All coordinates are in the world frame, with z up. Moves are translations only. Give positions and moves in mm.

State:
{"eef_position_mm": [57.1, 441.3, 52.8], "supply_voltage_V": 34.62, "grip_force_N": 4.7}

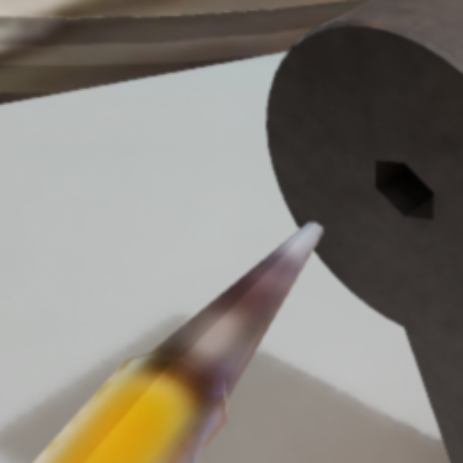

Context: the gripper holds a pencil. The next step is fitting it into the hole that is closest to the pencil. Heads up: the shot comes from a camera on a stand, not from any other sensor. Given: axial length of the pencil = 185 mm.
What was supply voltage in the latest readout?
34.62 V
